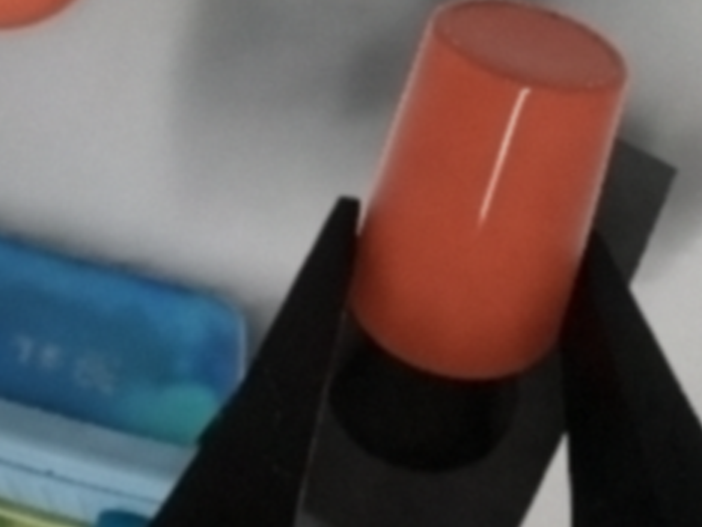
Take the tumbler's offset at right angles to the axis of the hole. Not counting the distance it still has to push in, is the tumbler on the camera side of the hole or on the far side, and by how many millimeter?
On the far side, 4.8 mm.
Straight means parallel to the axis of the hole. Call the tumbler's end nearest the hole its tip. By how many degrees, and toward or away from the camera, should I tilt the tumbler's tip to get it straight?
11 degrees, away from the camera.
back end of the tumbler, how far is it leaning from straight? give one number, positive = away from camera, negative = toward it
+11°
